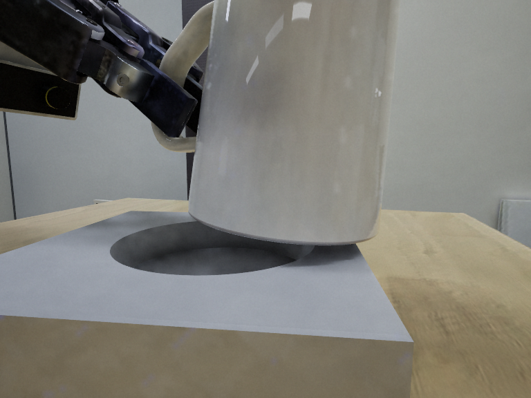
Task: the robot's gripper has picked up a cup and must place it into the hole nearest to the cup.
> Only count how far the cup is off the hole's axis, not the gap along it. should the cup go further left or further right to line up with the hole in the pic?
further left
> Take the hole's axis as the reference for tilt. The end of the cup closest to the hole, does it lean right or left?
It leans left.
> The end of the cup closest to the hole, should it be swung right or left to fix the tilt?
It should be swung right.
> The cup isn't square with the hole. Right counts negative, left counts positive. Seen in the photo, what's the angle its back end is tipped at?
-6°
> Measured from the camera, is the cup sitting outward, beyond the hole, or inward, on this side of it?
Outward
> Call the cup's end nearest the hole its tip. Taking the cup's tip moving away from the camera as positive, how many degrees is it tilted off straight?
2°
